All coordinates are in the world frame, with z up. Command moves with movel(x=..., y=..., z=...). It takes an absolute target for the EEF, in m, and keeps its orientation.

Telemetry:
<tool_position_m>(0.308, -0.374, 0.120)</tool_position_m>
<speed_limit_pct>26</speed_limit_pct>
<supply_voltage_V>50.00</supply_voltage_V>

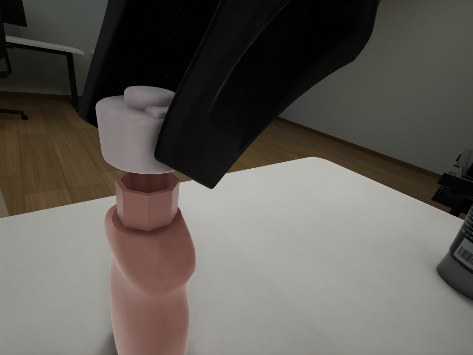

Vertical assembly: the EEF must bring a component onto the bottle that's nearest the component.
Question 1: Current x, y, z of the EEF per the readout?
(0.308, -0.374, 0.120)

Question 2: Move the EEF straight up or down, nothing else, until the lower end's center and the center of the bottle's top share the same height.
movel(x=0.308, y=-0.374, z=0.109)
